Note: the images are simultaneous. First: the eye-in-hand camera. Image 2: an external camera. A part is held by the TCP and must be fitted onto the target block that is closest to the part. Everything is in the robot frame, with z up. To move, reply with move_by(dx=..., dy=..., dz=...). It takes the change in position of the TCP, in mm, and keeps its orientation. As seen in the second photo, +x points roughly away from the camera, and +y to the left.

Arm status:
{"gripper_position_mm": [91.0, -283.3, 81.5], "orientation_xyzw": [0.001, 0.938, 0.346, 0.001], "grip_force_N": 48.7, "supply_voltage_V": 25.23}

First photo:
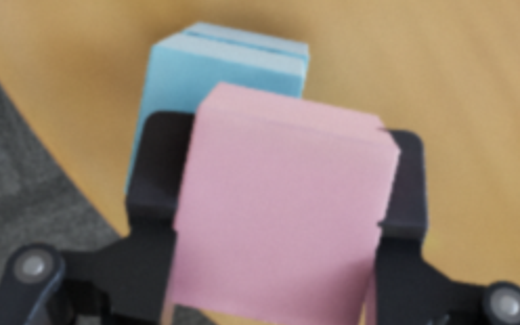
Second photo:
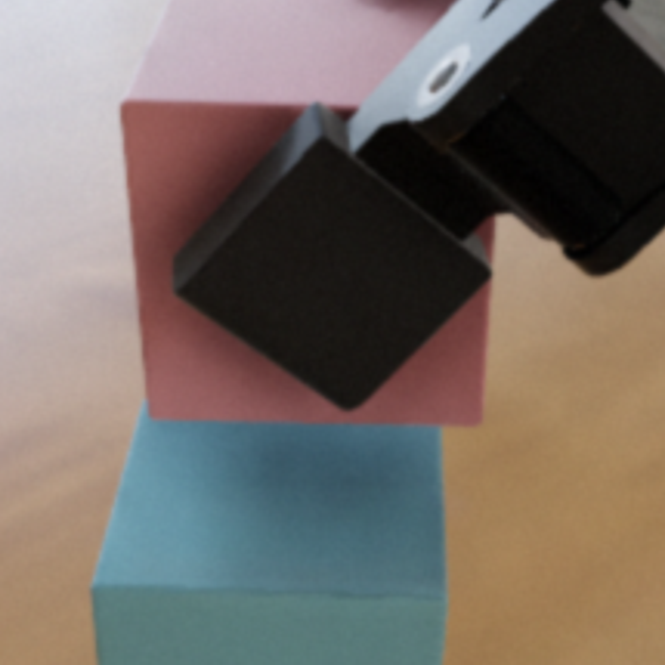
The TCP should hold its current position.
move_by(dx=0.0, dy=0.0, dz=0.0)
